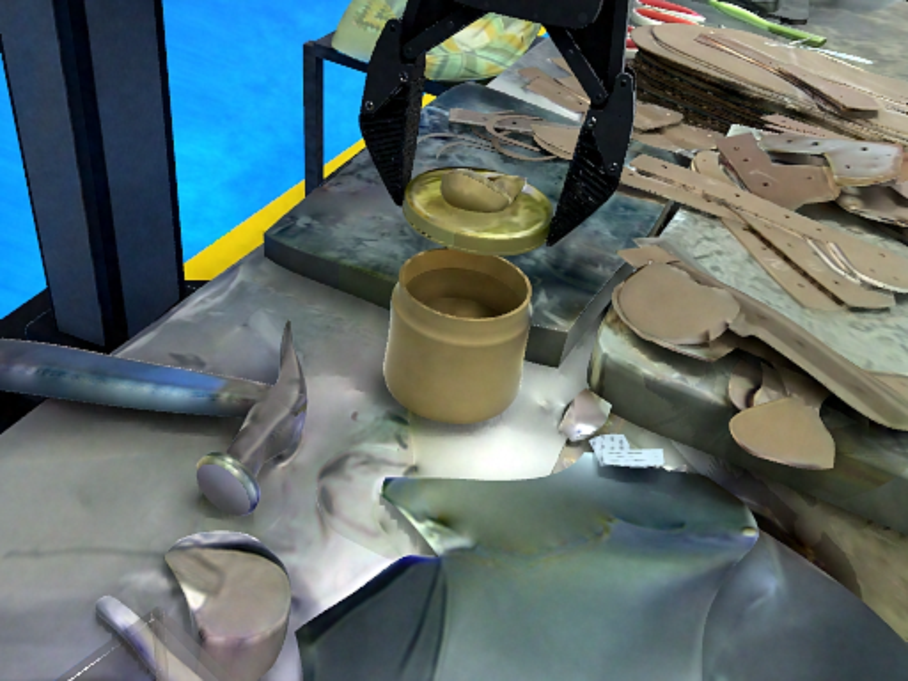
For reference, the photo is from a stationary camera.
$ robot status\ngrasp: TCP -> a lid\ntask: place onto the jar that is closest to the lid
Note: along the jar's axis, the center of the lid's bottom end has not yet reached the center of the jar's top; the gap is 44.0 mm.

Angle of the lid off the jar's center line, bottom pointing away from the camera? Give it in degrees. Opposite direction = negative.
-1
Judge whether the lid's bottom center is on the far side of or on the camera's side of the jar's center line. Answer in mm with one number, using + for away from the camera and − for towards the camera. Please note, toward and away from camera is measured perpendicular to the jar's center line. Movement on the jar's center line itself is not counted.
-0.2
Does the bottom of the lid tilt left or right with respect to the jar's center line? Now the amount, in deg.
1 deg left
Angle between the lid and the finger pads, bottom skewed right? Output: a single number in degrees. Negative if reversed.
0
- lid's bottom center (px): [477, 216]
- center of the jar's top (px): [465, 281]
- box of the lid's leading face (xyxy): [402, 181, 551, 256]
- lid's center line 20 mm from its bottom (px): [483, 183]
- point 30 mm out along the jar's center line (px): [472, 237]
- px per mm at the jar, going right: 1.7
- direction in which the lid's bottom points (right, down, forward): [-0.14, 0.80, 0.59]
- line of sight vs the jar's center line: 57 deg
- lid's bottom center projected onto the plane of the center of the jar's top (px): [467, 281]
